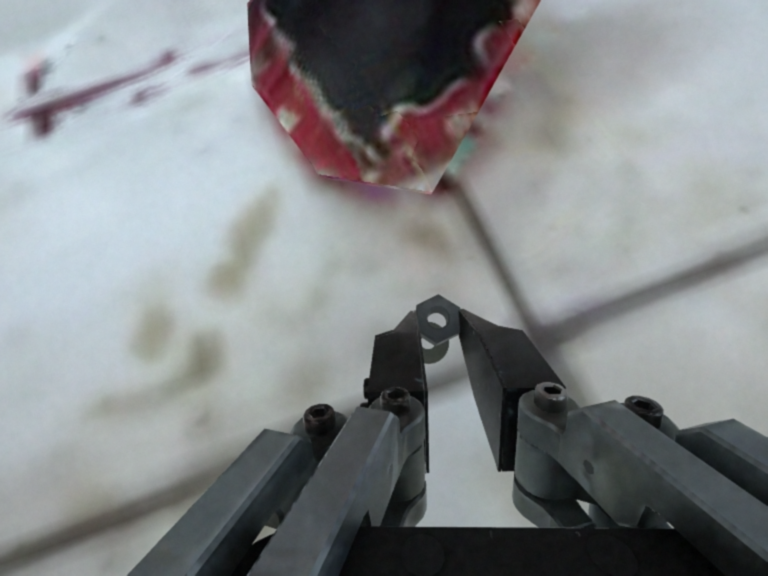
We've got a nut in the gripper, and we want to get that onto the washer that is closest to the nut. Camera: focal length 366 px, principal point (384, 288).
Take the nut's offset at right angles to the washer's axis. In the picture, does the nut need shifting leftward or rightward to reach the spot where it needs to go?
It needs shifting leftward.

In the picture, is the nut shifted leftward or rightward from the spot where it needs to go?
It's shifted rightward.

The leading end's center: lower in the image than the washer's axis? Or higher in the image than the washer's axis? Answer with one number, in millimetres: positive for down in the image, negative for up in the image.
-5.1

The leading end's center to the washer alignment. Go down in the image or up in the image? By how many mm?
Down, 5.1 mm

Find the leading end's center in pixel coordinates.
(436, 322)

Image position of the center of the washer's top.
(427, 341)

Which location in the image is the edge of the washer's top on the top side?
(426, 321)

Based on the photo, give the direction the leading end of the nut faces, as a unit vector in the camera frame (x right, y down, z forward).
[0.06, 0.30, 0.95]

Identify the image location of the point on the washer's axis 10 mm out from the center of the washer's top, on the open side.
(429, 335)

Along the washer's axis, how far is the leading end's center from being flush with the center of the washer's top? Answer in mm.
Can't tell exactly from nearly end-on: probably 0 to 11 mm. A look from the side would help.

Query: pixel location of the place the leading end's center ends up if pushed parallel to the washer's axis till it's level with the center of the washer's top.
(434, 328)
